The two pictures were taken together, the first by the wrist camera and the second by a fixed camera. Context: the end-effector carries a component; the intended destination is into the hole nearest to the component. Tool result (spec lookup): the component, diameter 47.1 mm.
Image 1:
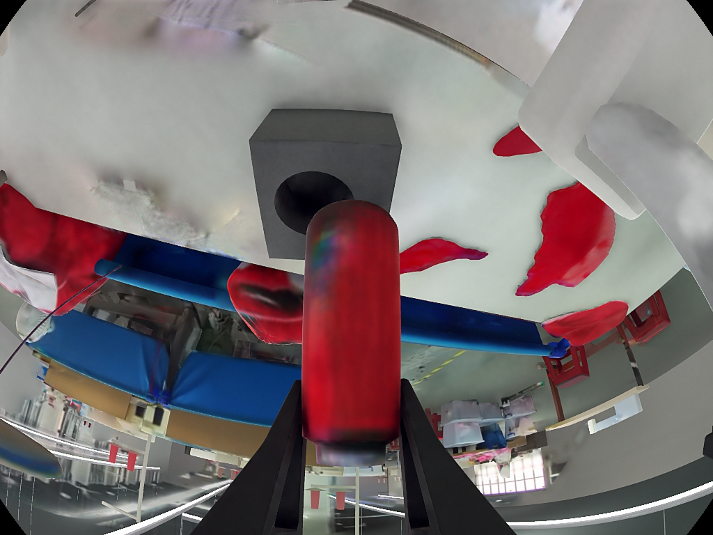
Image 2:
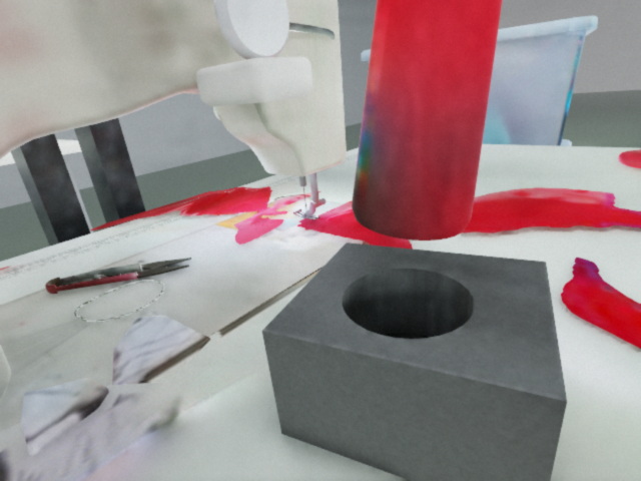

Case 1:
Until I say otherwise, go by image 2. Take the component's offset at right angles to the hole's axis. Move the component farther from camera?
No
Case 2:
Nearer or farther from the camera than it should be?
farther
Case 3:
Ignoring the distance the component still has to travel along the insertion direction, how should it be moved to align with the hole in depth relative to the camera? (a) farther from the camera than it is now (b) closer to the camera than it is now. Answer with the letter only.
b
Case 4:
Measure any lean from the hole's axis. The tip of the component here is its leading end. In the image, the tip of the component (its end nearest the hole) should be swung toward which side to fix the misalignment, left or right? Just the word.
right
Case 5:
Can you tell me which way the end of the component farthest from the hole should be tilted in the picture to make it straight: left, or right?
Left
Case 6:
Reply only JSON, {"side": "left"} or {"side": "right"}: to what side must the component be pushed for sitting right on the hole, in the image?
{"side": "left"}
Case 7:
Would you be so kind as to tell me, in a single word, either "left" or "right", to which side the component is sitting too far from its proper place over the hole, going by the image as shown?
right
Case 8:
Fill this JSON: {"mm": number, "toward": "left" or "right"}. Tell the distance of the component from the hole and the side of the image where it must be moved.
{"mm": 1.4, "toward": "left"}
